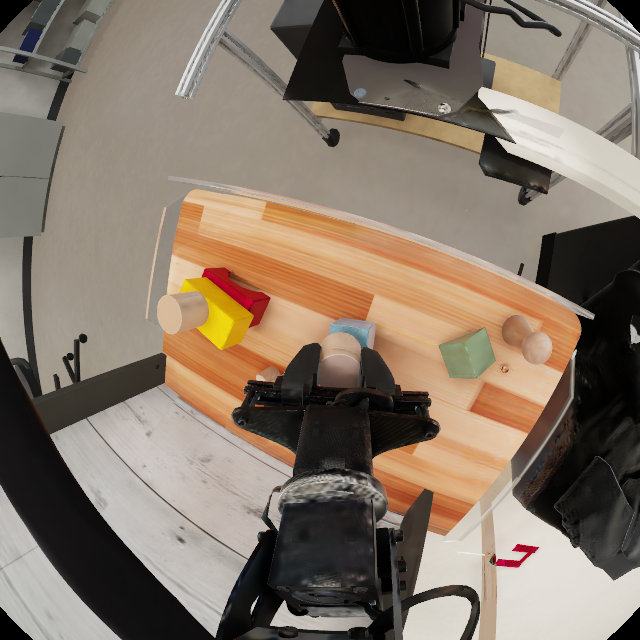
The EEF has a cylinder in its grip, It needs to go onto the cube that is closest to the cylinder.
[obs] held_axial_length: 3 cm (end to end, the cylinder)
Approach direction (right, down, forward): [0.36, -0.17, 0.92]
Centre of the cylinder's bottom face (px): (340, 350)

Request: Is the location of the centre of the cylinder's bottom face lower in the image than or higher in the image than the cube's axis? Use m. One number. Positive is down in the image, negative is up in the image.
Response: 0.0005
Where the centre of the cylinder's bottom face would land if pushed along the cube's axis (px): (344, 347)
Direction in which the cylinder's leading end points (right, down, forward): [0.08, -0.39, 0.92]
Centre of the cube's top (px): (347, 346)

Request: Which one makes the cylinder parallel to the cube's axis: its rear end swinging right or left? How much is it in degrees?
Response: 15.6° left
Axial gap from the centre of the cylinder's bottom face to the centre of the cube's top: 0.0103 m
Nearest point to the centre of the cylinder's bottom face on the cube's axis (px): (343, 350)

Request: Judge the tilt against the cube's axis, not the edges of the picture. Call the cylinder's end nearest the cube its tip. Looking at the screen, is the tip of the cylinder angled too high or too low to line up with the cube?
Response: Too high

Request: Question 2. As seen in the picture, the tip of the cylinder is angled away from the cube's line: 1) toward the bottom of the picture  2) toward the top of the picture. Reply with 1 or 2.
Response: 2
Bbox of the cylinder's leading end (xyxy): [319, 331, 361, 368]
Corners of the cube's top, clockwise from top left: (329, 323), (369, 329), (364, 369), (326, 362)
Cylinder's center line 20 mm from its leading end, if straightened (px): (331, 359)
